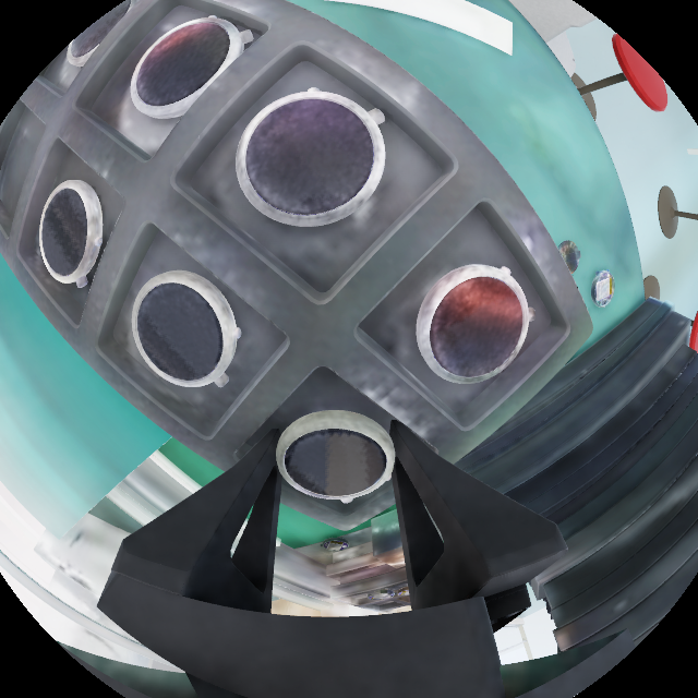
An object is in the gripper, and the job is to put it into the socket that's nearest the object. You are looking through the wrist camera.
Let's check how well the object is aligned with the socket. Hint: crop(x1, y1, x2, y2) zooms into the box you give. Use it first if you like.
crop(190, 250, 520, 580)
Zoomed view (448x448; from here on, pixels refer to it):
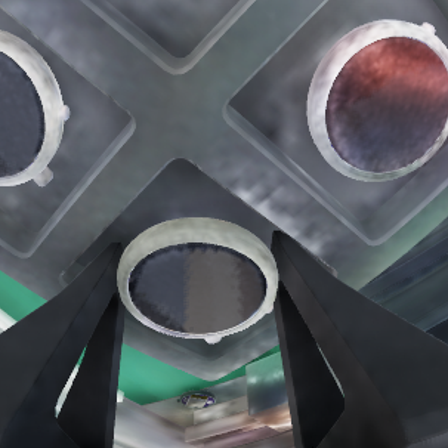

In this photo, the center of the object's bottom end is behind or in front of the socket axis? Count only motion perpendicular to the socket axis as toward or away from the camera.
In front

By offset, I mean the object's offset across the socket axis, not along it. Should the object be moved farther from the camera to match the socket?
Yes
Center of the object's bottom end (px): [197, 274]
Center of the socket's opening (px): [196, 284]
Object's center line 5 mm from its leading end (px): [197, 287]
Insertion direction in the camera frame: [-0.03, -0.41, 0.91]
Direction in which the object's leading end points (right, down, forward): [-0.03, -0.41, 0.91]

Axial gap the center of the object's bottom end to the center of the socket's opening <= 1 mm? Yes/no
Yes
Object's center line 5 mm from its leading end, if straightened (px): [197, 287]
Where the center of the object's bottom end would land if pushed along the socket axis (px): [197, 272]
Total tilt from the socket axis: 1°
